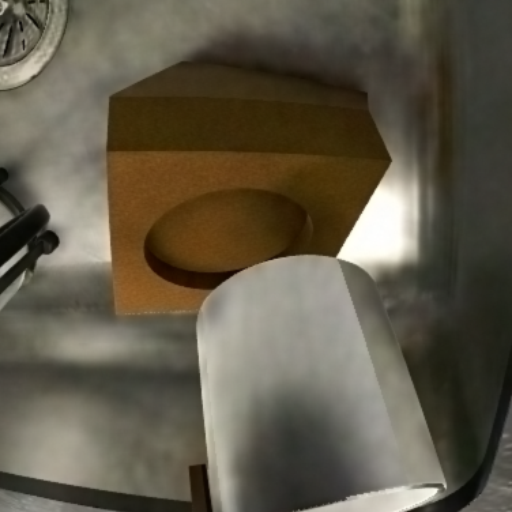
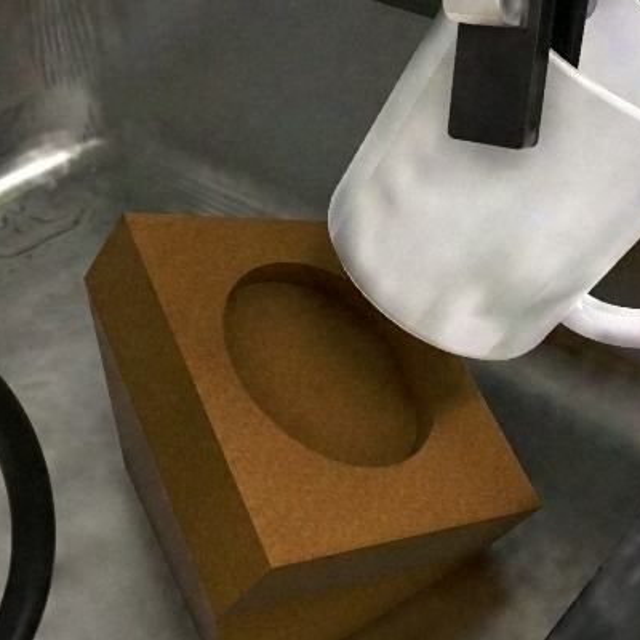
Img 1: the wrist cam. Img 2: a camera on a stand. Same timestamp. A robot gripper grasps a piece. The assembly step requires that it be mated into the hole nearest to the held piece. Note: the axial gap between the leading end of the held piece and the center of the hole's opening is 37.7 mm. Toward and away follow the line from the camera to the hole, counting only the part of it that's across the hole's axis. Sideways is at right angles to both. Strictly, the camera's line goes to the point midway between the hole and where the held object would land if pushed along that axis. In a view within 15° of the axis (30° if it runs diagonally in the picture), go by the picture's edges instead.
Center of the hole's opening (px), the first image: (229, 245)
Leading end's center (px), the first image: (287, 308)
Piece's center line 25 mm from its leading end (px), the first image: (299, 361)
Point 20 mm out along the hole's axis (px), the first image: (235, 282)
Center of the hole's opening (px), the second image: (333, 359)
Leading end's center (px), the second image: (434, 269)
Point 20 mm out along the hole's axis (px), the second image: (367, 322)
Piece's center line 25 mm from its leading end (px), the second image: (478, 210)
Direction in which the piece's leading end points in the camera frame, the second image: [-0.45, 0.64, 0.62]
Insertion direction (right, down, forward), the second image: [-0.51, 0.57, 0.64]
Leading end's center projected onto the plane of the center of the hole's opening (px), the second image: (368, 340)
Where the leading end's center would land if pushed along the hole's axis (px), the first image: (271, 236)
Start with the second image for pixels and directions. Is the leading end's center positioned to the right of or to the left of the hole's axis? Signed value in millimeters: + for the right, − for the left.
4
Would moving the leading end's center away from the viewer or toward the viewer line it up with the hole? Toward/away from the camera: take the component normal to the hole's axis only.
Toward
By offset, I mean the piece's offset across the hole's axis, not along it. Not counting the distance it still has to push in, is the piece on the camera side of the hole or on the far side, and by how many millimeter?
On the far side, 19 mm.
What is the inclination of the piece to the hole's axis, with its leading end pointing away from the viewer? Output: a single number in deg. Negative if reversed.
-1
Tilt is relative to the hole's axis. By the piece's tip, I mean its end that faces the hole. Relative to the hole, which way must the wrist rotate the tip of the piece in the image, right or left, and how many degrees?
Left, 5 degrees
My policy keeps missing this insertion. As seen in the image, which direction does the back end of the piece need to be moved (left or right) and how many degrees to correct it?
Right, 5 degrees
